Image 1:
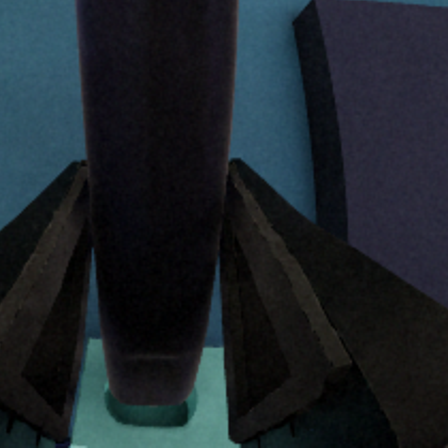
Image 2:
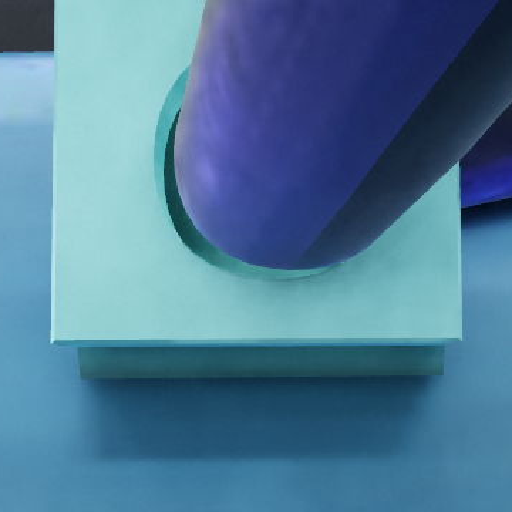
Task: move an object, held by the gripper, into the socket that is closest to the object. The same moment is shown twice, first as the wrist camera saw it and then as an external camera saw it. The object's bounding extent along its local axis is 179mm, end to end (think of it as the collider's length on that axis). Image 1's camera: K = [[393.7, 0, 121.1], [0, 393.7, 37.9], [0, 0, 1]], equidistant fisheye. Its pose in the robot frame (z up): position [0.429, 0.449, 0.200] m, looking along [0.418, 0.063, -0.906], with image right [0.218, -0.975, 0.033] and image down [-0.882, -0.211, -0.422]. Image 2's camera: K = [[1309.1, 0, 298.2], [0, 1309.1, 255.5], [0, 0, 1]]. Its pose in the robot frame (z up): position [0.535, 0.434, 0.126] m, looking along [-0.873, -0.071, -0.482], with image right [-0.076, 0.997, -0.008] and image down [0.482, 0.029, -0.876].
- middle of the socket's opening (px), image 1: (151, 394)
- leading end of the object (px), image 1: (151, 376)
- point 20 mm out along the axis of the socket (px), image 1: (161, 370)
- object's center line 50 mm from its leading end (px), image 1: (154, 307)
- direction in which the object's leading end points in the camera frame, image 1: [0.03, 0.97, 0.25]
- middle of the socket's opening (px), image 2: (275, 155)
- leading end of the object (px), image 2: (288, 159)
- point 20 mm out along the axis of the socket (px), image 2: (273, 131)
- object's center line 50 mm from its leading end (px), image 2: (359, 32)
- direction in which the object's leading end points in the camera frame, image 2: [-0.16, 0.20, 0.97]
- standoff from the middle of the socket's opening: 11.3 mm
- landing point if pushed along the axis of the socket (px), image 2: (288, 171)
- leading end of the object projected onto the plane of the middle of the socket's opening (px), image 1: (146, 390)
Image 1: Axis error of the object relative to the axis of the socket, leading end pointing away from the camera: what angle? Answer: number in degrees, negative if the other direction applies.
9
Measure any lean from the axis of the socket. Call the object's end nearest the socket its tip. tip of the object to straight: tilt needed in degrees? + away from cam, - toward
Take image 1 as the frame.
-9°
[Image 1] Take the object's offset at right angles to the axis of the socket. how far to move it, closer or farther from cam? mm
closer, 1.8 mm
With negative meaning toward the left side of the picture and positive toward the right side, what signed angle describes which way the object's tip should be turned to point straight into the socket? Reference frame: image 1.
-7°
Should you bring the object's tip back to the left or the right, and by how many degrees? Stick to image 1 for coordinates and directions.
The left, 7°
